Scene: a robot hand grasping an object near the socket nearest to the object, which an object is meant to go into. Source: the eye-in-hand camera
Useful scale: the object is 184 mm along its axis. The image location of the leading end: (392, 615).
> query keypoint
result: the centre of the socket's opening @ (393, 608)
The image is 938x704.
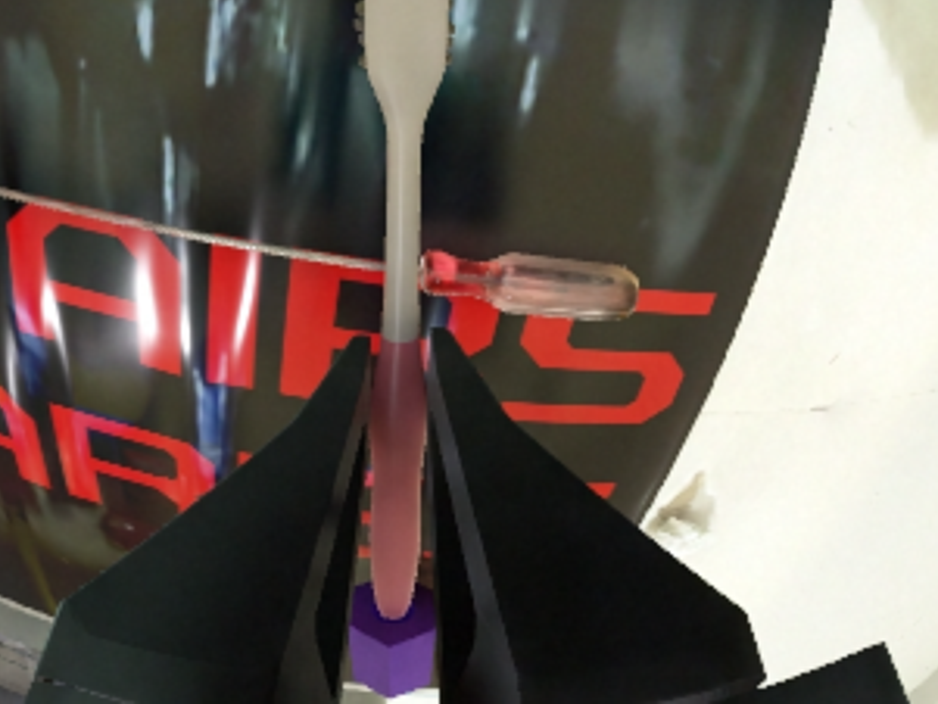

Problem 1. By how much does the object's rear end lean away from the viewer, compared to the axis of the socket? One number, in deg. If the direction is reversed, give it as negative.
-5
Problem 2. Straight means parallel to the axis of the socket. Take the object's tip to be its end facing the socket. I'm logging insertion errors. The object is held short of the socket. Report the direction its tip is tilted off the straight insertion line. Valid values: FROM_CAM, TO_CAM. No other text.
FROM_CAM
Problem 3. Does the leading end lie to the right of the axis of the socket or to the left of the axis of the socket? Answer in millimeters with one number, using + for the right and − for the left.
-0.2
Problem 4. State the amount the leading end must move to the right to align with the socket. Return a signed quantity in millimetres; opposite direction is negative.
0.2
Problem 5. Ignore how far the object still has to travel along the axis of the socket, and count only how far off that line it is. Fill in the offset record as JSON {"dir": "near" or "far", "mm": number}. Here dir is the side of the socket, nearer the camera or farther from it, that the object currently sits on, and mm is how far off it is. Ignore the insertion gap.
{"dir": "near", "mm": 3.6}
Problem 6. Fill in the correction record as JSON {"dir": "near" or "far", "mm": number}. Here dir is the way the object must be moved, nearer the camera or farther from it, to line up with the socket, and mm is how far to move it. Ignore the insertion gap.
{"dir": "far", "mm": 3.6}
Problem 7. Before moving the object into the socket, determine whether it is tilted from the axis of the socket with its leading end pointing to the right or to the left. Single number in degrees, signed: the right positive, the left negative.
-1
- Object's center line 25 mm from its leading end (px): (393, 577)
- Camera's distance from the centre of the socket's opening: 19.9 cm
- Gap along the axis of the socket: 1.3 mm
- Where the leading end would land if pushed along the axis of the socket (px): (392, 617)
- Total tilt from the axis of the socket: 5°
